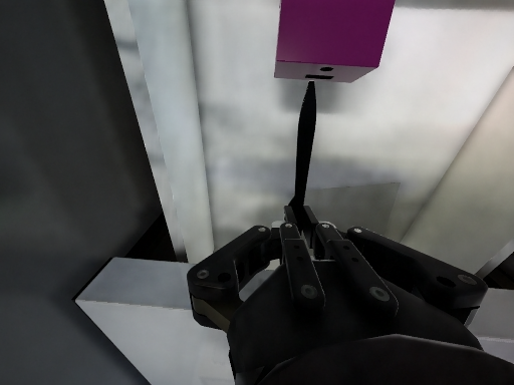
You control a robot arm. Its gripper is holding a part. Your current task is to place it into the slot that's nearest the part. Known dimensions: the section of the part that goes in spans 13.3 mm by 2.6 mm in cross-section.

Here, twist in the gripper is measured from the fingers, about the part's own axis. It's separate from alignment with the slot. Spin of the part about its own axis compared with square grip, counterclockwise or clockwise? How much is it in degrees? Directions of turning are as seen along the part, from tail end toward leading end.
1 degree clockwise
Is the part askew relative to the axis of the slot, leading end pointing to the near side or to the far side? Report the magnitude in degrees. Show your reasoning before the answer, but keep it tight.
If it were straight, the part would be seen about 76° from end-on
It's seen about 78° from end-on
Its tail end leans 78 - 76 = 2° to the far side, so its leading end points to the near side
=> 2 degrees to the near side
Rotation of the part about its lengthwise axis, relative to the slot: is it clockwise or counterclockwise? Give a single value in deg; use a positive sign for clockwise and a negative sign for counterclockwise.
+2
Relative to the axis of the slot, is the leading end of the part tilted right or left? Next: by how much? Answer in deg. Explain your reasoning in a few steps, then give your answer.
Leading end at [311, 81]
50 mm back along its center line: [304, 151]
If it were straight, that would be at [301, 151]
The difference has a component of 3.4 px right
At about 1.26 px/mm, that's 3.4 / 1.26 = 2.7 mm
Its tail end leans asin(2.7 / 50) = 3° that way, so its leading end points left
=> 3 degrees left
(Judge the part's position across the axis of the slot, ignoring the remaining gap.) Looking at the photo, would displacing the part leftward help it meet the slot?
No
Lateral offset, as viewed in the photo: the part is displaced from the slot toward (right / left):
Left
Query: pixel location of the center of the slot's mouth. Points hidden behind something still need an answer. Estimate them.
[318, 77]
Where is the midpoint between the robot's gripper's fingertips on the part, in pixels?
[295, 215]
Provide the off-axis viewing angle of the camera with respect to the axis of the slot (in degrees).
75
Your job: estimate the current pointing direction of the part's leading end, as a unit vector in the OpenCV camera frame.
[0.01, -0.94, -0.34]
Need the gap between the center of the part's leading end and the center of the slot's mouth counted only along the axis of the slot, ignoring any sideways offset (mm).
3.2
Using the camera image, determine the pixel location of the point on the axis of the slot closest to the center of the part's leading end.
[318, 82]
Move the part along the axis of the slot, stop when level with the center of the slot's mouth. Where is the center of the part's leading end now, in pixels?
[312, 76]
